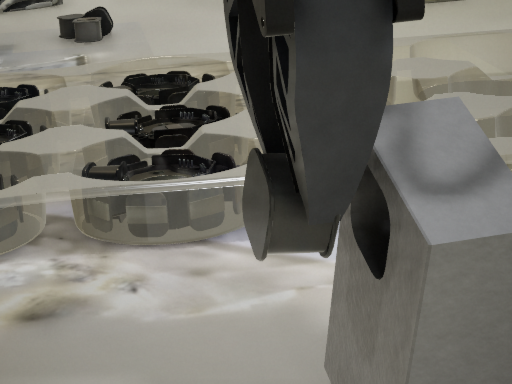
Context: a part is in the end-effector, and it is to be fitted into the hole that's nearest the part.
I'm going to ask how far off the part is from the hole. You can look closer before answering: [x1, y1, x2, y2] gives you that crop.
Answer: [160, 20, 460, 320]
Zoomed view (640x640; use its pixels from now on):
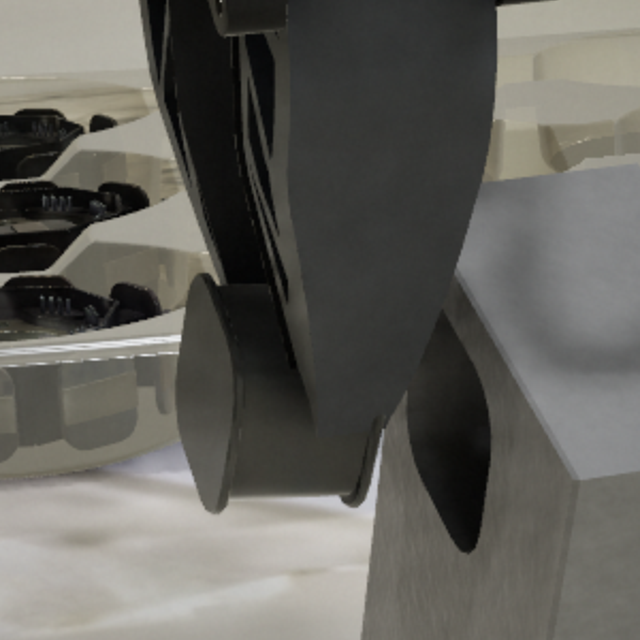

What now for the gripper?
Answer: Swing the part's tail end 6 deg down in the image, pivoting on its leading end. Move the part 6.7 mm down in the image and 8.8 mm farther from the camera. Then guide it straight in.
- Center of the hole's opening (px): [446, 425]
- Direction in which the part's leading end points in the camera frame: [0.97, -0.04, 0.25]
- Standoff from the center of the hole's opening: 14.2 mm
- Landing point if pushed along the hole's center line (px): [460, 372]
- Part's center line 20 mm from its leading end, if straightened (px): [211, 408]
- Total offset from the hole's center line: 11.1 mm
